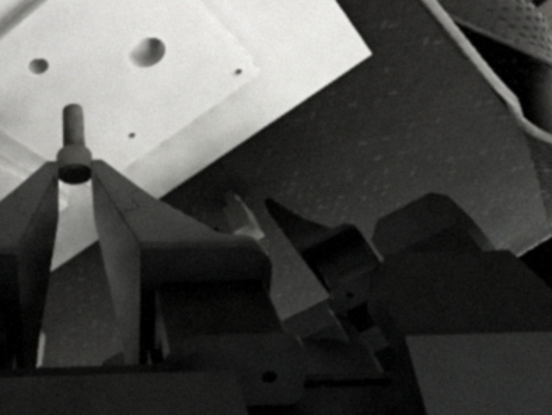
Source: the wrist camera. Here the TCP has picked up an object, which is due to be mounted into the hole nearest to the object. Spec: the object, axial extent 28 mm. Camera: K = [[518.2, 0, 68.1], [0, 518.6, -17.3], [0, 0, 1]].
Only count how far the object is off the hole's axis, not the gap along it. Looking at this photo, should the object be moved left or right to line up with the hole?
It should be moved left.
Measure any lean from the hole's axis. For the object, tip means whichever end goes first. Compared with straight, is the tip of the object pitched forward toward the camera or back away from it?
The tip is pitched forward toward the camera.
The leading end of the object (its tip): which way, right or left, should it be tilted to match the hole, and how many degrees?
Left, 9°
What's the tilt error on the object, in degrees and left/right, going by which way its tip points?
9° right
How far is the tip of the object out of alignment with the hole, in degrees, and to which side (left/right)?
9 degrees, right
